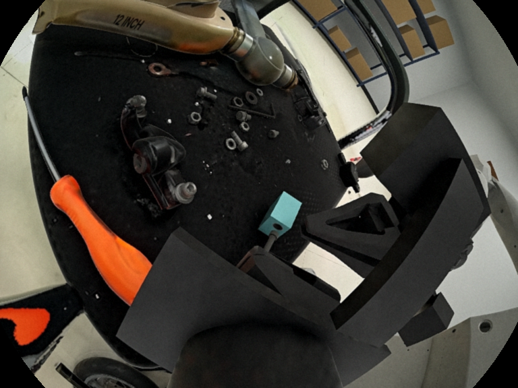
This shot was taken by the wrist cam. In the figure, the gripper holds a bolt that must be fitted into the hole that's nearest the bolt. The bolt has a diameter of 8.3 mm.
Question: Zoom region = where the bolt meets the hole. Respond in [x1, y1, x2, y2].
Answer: [230, 180, 330, 280]
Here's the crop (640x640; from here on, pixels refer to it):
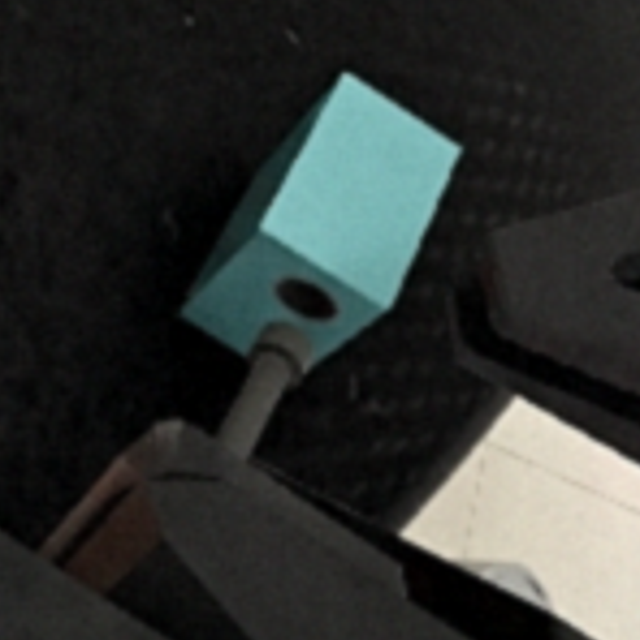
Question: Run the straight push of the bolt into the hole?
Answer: No. Swing the bolt's tail end 12.2° further from the camera, pivoting on its leading end. Shift the bolt 2.0 mm further from the camera. Then guide it straight in.
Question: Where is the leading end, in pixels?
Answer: x=288, y=340
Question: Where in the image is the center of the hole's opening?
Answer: x=305, y=300
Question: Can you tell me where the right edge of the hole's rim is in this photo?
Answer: x=335, y=314
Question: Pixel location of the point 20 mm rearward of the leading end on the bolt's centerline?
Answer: x=231, y=445
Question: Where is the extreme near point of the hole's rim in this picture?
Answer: x=313, y=284
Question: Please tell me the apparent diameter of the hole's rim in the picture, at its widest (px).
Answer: 64 px
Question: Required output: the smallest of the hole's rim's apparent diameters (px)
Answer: 33 px
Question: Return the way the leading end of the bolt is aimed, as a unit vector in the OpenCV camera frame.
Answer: [0.41, -0.53, 0.74]
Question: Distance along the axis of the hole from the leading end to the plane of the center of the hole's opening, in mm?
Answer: 8.1 mm
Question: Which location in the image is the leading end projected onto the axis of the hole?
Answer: x=282, y=345
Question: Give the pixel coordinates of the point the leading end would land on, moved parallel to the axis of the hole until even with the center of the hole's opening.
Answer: x=311, y=294
